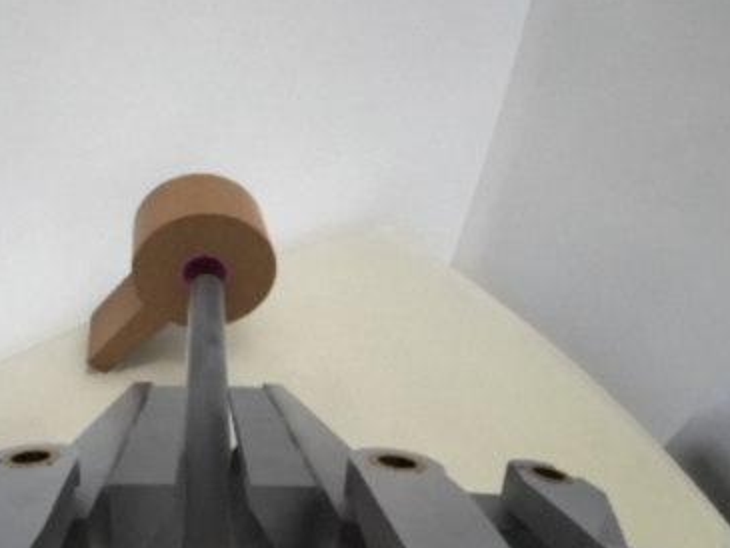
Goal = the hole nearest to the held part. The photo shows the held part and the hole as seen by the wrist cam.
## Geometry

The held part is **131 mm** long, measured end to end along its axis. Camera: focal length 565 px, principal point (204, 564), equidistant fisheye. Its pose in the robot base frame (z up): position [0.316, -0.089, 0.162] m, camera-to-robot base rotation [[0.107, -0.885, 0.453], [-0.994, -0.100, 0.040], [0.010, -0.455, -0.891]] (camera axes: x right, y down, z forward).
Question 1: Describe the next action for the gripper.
Swing the held part's tail end 3° to the right and 11° away from the viewer, pivoting on its leading end. Then slide it straight in.
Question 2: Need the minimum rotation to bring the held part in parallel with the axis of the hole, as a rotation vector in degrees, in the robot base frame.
[2, -10, 4]
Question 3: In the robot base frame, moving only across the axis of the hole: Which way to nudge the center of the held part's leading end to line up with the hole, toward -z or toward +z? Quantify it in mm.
+z, 0.2 mm
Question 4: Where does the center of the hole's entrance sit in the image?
(204, 274)
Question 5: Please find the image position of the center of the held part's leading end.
(206, 286)
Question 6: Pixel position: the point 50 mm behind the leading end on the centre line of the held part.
(206, 361)
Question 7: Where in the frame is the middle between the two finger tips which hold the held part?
(207, 431)
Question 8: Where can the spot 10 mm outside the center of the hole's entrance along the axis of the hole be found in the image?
(206, 290)
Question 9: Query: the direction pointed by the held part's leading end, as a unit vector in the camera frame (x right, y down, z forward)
[0.00, -0.79, 0.61]
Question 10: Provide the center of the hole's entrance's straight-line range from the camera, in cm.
20.7 cm
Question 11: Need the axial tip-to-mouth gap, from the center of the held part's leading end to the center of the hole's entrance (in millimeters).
7.4 mm
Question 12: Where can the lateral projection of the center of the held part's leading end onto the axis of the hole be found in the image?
(206, 286)
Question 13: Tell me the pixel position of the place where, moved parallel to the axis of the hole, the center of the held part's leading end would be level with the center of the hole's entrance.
(204, 275)
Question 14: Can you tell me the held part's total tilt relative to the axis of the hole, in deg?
11°
